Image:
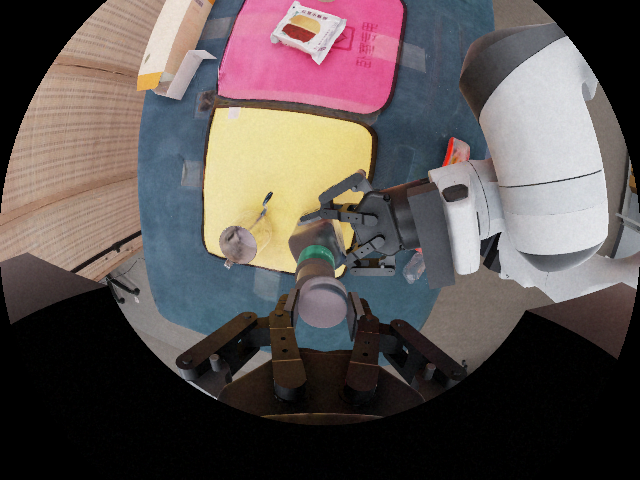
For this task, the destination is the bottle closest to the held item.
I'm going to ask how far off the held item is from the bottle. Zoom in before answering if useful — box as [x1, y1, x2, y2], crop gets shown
[270, 250, 370, 350]
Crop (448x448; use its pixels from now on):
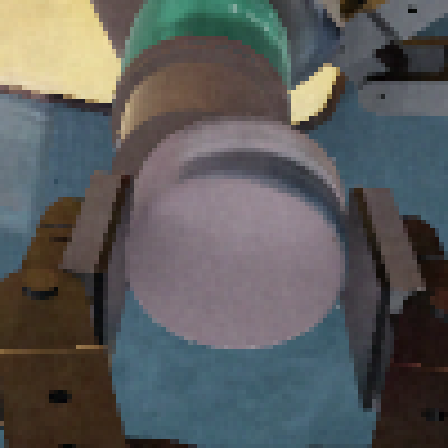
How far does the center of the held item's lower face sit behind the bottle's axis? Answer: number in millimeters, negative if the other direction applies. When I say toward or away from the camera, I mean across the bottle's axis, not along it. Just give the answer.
2.2
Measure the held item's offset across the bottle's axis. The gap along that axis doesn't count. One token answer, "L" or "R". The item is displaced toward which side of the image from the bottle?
R
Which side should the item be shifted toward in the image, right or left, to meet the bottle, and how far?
Left, 8.7 mm
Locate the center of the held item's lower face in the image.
(238, 205)
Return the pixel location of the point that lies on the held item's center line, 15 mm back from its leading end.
(237, 253)
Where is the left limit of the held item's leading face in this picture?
(133, 196)
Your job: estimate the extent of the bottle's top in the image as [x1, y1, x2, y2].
[111, 110, 277, 247]
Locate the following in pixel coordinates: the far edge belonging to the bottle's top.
(189, 247)
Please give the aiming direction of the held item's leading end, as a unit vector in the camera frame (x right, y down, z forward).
[0.03, -0.34, 0.94]
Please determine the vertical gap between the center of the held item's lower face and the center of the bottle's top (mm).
3.3
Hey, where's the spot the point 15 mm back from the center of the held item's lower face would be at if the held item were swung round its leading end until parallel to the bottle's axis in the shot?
(236, 254)
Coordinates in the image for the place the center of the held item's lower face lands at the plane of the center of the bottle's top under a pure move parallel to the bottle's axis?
(239, 195)
